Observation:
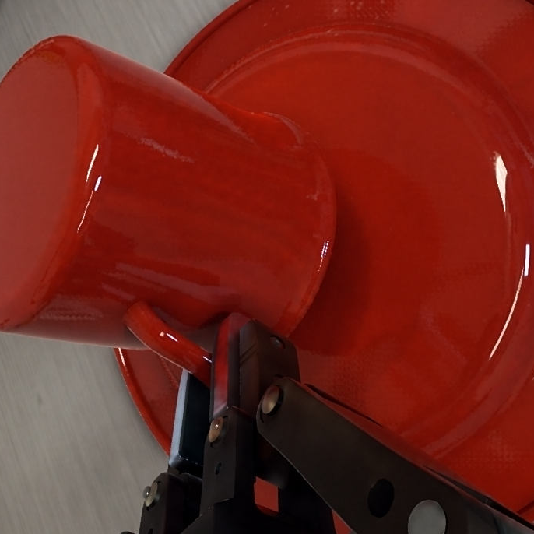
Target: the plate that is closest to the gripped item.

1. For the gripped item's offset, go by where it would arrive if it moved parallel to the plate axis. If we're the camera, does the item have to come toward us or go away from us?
toward us
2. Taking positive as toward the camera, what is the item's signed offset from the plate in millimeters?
-6.3 mm
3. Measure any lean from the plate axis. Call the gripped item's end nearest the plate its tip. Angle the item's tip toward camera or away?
away
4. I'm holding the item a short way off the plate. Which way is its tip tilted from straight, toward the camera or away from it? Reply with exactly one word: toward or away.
toward
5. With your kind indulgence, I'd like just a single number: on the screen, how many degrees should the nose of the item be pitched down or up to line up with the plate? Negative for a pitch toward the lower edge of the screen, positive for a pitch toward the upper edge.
+5.9°
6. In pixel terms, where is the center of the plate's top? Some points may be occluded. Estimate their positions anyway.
(298, 247)
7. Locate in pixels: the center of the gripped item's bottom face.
(235, 239)
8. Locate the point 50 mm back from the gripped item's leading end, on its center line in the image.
(114, 205)
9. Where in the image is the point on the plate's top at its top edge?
(323, 72)
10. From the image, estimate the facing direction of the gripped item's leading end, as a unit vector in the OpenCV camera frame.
[0.67, 0.18, 0.71]
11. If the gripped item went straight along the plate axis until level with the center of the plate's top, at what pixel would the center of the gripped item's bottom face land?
(285, 246)
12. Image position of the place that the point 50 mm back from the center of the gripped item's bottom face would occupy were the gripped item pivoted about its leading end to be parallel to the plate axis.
(138, 226)
